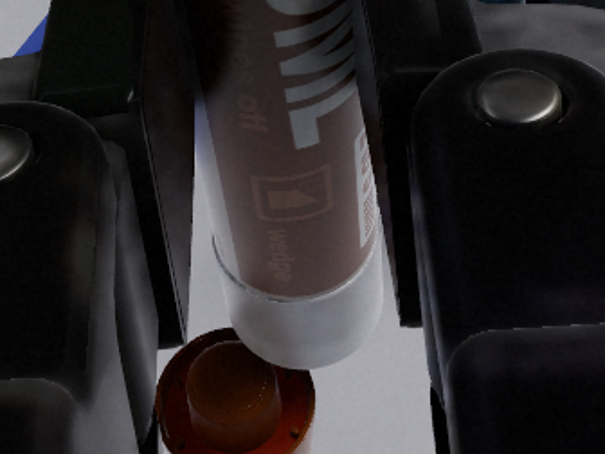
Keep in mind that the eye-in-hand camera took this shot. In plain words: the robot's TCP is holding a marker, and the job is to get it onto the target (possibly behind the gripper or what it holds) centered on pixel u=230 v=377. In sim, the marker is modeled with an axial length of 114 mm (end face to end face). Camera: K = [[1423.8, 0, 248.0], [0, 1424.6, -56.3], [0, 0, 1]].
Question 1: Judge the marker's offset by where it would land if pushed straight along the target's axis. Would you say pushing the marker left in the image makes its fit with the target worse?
No
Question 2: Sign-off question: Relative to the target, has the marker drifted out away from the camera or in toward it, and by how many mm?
Out away from the camera, 6.6 mm
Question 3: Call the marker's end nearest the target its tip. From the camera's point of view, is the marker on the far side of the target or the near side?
The far side
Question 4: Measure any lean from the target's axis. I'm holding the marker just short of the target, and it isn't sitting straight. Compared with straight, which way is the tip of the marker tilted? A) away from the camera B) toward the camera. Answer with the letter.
A
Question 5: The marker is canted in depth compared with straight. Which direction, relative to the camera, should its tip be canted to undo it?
Toward the camera
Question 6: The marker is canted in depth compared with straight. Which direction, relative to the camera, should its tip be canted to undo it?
Toward the camera
